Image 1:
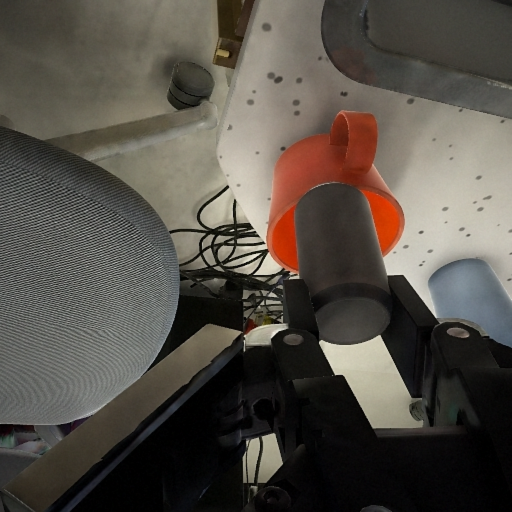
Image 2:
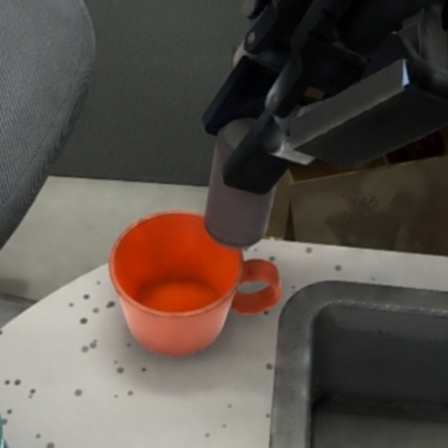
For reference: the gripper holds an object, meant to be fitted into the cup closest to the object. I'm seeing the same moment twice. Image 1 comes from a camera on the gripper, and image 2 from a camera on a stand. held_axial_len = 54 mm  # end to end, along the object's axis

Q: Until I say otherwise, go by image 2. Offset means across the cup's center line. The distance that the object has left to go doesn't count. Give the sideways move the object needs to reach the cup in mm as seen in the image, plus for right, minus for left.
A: -24 mm
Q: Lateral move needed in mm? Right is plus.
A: -24 mm
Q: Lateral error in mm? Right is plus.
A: 24 mm
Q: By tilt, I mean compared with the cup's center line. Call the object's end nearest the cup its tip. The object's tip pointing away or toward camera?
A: toward
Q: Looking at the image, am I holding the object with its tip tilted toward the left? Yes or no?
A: Yes
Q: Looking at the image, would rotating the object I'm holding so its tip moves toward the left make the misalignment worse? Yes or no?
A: Yes
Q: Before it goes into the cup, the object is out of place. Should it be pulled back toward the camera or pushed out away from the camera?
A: Pulled back
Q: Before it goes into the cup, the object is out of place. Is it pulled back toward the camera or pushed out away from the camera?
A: Pushed out
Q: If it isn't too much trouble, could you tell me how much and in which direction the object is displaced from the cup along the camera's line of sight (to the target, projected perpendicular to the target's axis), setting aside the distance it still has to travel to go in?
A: 12 mm away from the camera
